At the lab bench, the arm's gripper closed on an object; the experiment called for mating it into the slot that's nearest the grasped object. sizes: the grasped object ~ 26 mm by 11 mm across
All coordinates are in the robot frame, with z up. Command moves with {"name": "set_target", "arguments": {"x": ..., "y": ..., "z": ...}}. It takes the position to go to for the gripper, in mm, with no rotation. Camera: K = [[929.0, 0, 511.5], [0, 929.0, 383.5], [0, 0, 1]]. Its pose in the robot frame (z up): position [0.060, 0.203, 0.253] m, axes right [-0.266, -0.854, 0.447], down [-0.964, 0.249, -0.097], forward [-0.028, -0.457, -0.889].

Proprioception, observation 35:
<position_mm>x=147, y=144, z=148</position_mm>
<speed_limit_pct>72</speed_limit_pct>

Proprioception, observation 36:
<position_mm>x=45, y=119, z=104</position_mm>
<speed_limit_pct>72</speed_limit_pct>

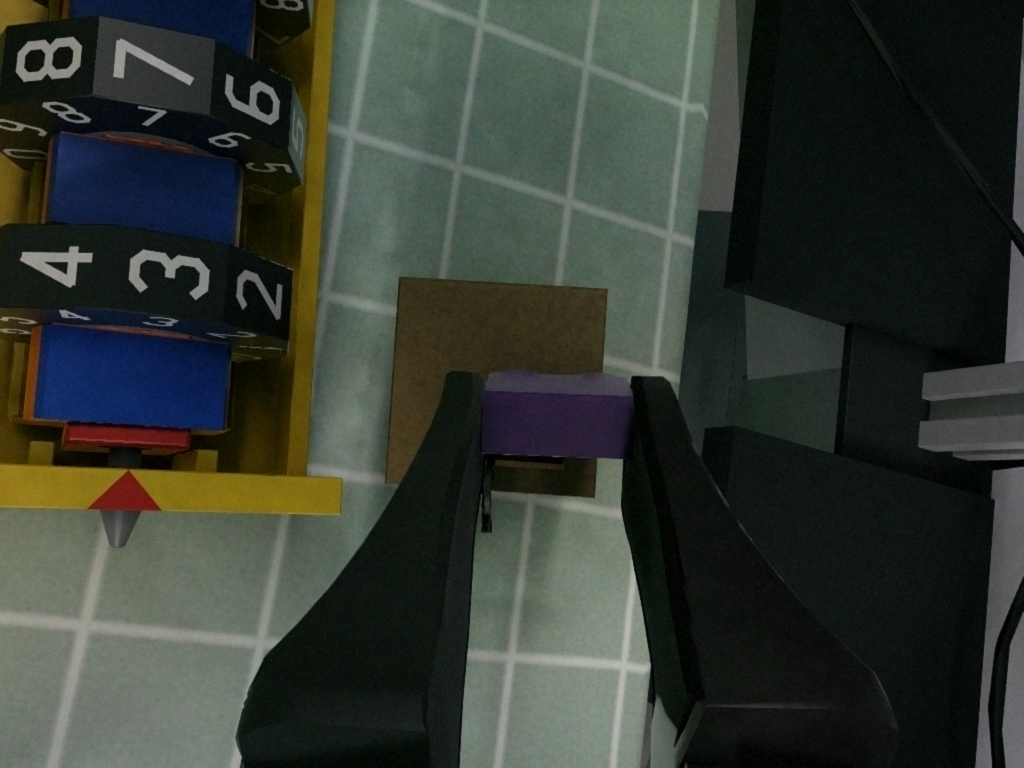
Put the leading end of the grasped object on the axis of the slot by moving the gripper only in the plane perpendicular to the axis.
{"name": "set_target", "arguments": {"x": 36, "y": 133, "z": 97}}

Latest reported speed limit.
72%
